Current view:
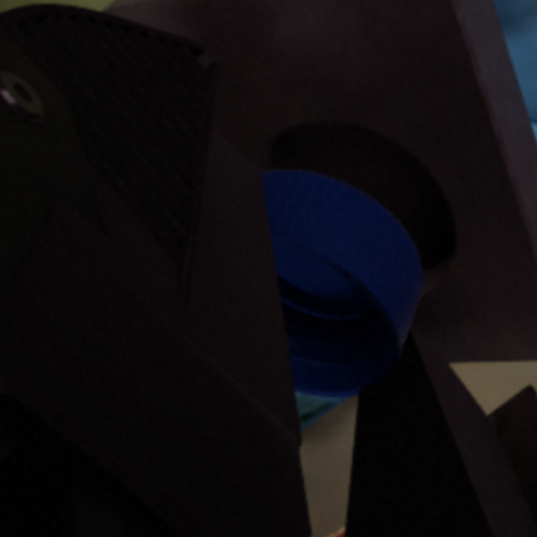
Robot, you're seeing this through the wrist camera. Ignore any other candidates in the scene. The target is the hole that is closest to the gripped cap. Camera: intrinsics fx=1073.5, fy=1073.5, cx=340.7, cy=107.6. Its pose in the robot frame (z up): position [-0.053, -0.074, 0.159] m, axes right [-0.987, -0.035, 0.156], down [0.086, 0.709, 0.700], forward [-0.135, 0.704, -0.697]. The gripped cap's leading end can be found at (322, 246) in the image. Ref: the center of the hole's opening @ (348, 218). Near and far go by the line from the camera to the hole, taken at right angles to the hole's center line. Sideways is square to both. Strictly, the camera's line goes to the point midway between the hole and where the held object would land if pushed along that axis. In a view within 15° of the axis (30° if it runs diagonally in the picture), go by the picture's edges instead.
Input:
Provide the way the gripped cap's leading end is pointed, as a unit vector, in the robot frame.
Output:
[-0.49, 0.05, -0.87]
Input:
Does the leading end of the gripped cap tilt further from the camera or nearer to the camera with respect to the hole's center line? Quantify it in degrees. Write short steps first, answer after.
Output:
Leading end at (322, 246)
10 mm back along its center line: (296, 297)
If it were straight, that would be at (294, 288)
The difference has a component of 7.4 px further from the camera
At about 5.17 px/mm, that's 7.4 / 5.17 = 1.4 mm
Its back end leans asin(1.4 / 10) = 8° that way, so its leading end points nearer to the camera
So: Nearer, 8°
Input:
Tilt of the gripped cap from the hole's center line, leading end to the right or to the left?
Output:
Left
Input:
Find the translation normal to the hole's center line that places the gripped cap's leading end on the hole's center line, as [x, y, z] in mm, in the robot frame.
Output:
[0.0, 2.0, 0.5]
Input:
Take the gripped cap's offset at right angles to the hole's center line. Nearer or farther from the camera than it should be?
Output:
nearer
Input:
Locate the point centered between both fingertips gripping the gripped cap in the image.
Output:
(313, 264)
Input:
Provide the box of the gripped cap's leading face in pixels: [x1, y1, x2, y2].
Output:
[224, 164, 426, 320]
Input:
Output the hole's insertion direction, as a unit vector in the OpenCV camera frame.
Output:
[0.37, -0.47, 0.80]
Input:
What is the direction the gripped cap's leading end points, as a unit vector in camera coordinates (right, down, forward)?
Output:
[0.34, -0.61, 0.71]
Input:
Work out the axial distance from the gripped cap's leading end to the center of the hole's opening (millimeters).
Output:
10.3 mm
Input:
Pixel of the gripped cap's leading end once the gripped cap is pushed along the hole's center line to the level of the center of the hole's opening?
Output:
(348, 207)
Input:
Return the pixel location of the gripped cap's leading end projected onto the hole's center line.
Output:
(322, 257)
